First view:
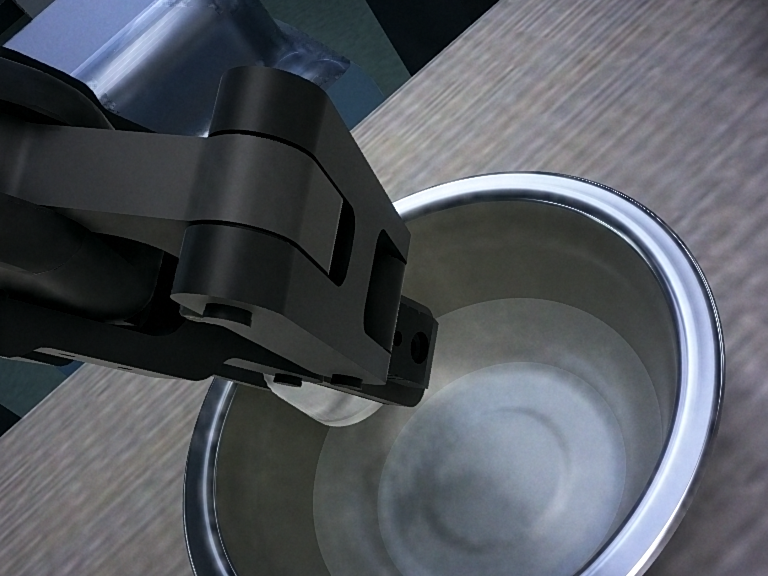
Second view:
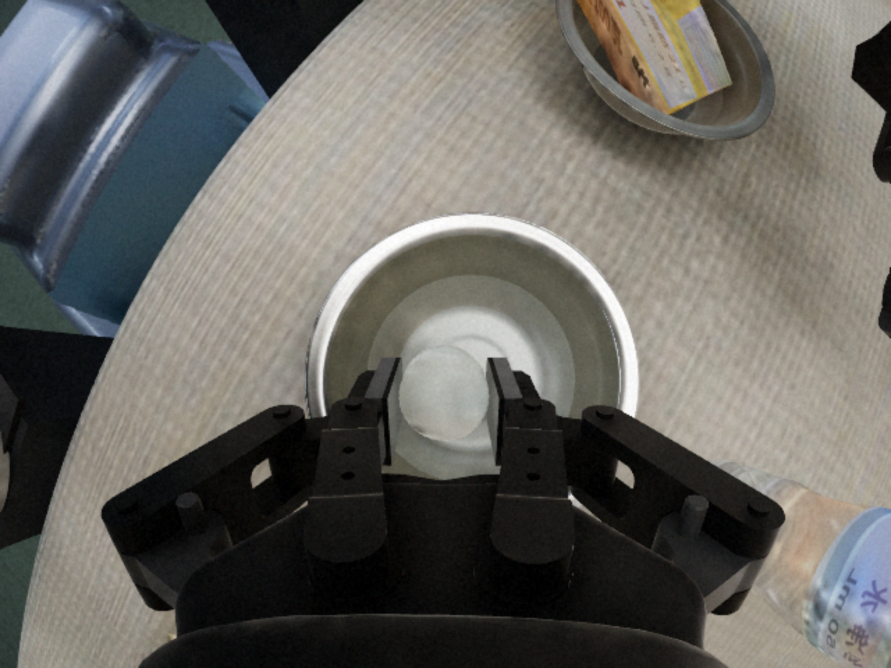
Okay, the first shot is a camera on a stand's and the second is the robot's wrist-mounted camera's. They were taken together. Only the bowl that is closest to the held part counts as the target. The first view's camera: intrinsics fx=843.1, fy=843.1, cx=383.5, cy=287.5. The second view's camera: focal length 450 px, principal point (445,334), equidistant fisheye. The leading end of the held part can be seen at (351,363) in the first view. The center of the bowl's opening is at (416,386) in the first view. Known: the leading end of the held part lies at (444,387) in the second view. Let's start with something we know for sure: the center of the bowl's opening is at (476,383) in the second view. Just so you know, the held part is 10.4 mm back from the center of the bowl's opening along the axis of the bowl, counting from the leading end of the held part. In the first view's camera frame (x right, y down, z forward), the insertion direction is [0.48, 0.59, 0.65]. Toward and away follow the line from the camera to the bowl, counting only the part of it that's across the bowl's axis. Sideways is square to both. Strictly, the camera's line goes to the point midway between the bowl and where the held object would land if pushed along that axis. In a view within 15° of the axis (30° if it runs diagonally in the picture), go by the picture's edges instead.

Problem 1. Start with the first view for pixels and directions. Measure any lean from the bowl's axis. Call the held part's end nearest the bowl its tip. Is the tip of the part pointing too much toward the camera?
No

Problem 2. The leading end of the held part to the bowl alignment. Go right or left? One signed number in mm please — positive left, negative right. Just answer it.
-7

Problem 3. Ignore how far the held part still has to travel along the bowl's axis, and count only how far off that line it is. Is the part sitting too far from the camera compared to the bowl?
Yes

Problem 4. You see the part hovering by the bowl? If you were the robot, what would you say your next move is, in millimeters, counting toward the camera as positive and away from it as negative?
+10 mm

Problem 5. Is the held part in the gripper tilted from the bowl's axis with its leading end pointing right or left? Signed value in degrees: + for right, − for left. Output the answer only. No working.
9

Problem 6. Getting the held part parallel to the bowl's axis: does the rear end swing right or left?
right
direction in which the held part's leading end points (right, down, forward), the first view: [0.54, 0.44, 0.71]
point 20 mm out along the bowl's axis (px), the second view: (479,385)
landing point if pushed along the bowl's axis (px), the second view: (444,385)
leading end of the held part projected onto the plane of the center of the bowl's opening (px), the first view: (373,386)

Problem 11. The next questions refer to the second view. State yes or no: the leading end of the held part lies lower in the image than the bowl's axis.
yes

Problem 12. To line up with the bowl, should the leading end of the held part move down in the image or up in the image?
up

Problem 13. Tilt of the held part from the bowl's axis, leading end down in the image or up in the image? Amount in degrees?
10° up

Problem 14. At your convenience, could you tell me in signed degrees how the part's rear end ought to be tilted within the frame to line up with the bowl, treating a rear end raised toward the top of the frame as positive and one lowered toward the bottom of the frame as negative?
+10°
